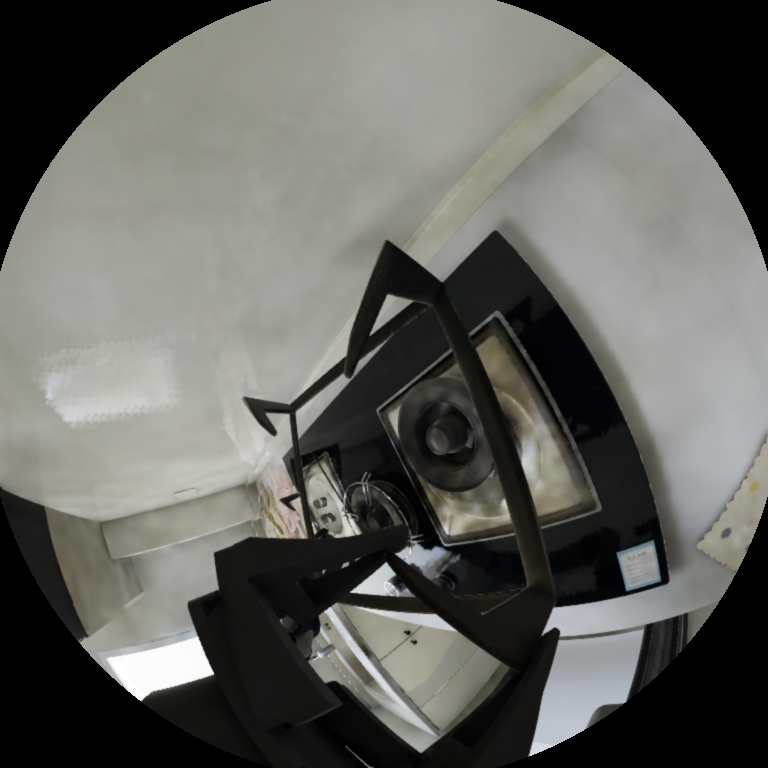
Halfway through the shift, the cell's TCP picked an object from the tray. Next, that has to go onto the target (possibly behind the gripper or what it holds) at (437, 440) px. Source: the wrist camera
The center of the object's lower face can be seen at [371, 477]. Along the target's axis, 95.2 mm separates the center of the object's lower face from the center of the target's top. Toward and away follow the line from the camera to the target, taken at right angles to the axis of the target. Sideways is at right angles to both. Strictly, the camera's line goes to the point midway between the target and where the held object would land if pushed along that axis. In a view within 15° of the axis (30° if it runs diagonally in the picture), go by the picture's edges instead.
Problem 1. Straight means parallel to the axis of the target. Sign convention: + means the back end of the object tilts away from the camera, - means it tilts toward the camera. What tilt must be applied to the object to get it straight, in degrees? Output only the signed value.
+12

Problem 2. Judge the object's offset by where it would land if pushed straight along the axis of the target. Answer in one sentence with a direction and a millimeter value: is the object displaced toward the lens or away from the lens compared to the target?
It is displaced 5.8 mm toward the lens.

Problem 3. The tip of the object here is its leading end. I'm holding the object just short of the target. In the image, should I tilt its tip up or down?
Up

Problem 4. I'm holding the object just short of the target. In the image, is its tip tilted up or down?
Down

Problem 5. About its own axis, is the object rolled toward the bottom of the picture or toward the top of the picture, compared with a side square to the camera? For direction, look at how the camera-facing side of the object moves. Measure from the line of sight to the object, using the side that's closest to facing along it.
Up

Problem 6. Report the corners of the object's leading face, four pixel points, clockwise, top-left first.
[289, 405], [441, 280], [558, 603], [322, 599]

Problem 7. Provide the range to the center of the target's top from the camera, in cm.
28.4 cm

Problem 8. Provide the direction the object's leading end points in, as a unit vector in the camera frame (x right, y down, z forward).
[0.68, 0.18, 0.71]

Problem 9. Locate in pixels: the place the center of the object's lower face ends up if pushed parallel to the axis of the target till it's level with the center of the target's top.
[442, 441]

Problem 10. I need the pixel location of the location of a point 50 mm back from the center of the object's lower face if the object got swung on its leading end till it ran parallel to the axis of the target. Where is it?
[315, 502]
